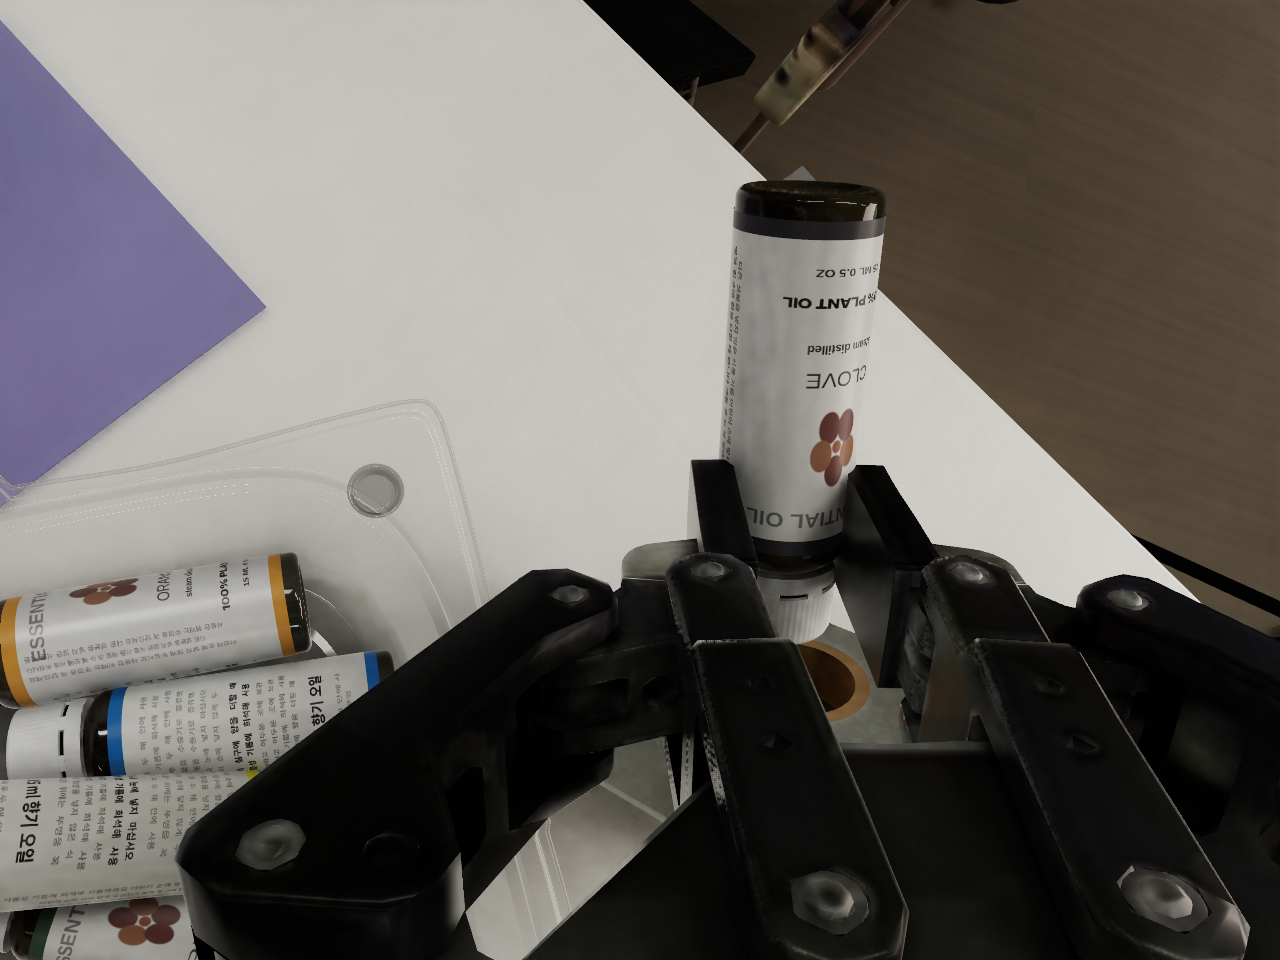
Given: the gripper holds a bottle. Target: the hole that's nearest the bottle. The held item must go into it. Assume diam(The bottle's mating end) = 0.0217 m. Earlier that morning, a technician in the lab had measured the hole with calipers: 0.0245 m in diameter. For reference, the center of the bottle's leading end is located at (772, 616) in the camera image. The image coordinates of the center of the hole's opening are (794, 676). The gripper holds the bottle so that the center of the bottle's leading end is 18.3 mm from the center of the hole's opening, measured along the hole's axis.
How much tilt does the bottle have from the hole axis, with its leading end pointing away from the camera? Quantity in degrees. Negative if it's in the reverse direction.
-0.3
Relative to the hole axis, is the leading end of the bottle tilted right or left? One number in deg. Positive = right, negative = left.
+1.1
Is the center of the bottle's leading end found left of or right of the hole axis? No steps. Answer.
left
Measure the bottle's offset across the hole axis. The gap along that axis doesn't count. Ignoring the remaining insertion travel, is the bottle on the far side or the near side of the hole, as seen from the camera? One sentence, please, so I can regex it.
It is on the near side.
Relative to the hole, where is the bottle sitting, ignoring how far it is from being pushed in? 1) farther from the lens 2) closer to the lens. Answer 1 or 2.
2
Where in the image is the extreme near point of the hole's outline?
(790, 713)
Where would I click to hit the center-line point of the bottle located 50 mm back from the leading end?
(794, 361)
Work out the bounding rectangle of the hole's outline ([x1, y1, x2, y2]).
[734, 643, 855, 714]
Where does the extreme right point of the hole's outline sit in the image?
(855, 685)
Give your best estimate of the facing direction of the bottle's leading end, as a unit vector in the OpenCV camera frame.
[-0.02, 0.92, 0.39]
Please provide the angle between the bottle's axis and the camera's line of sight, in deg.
59.3°
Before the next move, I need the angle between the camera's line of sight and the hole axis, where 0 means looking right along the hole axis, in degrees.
55.7°
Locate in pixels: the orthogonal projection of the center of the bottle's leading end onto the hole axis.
(804, 598)
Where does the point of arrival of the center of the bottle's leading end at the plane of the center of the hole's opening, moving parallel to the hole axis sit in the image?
(763, 696)
